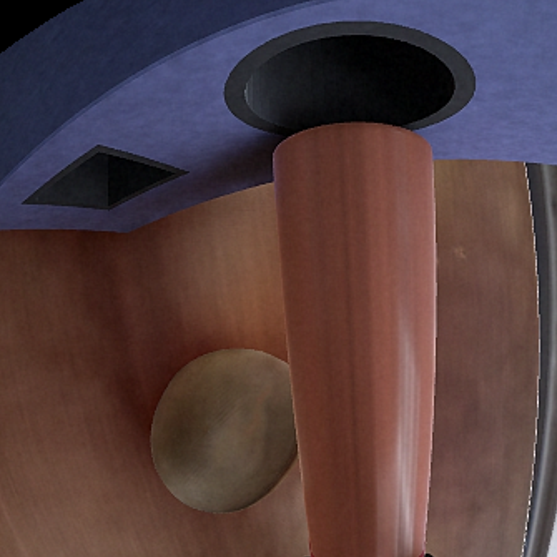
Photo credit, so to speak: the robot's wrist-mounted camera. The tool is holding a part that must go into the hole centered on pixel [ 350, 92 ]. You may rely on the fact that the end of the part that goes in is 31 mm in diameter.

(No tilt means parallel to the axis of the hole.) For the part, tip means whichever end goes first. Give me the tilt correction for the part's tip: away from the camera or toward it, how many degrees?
Away from the camera, 6.4°
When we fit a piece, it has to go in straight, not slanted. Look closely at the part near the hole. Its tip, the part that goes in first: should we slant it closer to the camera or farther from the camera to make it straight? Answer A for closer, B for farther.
B
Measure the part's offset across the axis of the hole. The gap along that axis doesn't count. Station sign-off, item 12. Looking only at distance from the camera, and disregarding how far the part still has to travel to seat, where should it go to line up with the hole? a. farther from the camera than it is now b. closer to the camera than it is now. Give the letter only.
b
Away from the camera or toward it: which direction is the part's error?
Away from the camera.
